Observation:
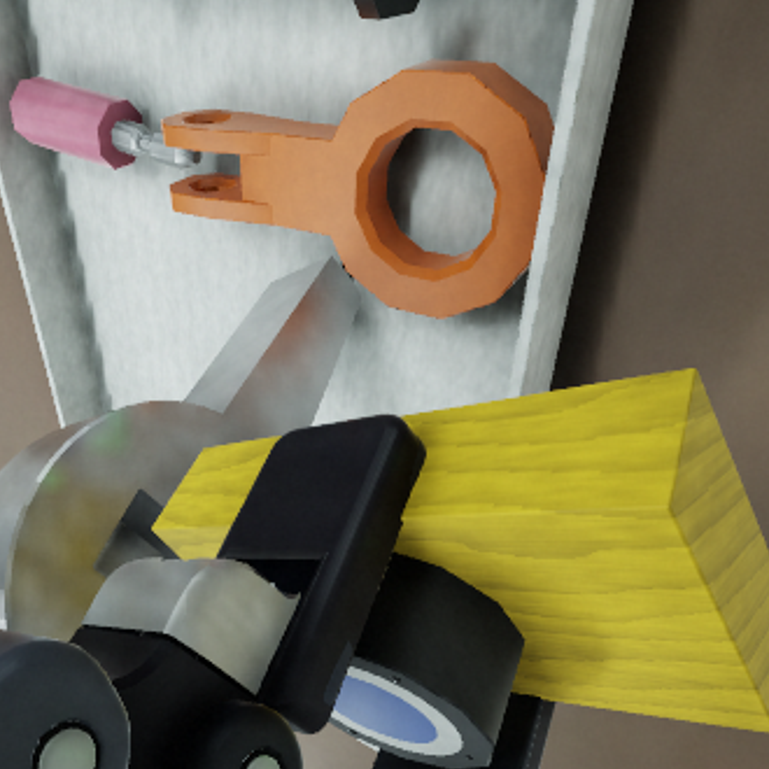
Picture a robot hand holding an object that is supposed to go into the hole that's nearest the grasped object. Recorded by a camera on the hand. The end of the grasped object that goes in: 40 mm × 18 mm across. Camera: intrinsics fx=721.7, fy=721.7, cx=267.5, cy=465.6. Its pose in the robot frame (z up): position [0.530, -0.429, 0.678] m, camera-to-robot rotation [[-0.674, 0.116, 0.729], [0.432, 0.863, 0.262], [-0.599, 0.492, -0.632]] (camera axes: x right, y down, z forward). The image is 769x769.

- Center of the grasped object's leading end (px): (247, 559)
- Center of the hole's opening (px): (188, 583)
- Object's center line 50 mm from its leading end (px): (508, 560)
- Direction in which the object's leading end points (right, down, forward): [-0.70, 0.09, 0.71]
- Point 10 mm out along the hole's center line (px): (218, 583)
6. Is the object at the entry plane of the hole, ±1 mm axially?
No
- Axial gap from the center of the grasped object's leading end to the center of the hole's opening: 23.4 mm
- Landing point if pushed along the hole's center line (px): (172, 561)
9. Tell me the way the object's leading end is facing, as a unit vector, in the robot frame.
[1.00, -0.04, 0.01]
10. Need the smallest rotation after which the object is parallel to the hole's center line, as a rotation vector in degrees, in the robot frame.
[0, 1, 2]
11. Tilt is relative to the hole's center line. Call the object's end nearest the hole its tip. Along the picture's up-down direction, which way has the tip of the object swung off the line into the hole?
Upward
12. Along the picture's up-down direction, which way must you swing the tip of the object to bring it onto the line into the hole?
Downward
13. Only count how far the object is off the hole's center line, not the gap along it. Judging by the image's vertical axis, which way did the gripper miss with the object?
Up
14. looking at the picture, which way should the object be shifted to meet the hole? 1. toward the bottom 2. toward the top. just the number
1
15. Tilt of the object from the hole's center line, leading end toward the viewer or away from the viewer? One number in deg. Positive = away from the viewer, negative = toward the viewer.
-2
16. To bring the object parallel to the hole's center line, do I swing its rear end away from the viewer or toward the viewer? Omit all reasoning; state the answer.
Toward
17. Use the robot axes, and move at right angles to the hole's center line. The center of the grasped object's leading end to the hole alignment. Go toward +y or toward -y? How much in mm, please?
+y, 5.8 mm
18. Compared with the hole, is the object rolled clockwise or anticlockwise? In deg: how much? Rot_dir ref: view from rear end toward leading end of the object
Clockwise, 3°
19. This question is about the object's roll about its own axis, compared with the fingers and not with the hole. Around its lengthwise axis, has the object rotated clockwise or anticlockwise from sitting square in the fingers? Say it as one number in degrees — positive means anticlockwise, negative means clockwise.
-1
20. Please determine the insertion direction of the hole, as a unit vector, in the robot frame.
[1.00, 0.00, 0.00]
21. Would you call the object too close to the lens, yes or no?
Yes
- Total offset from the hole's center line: 5.9 mm
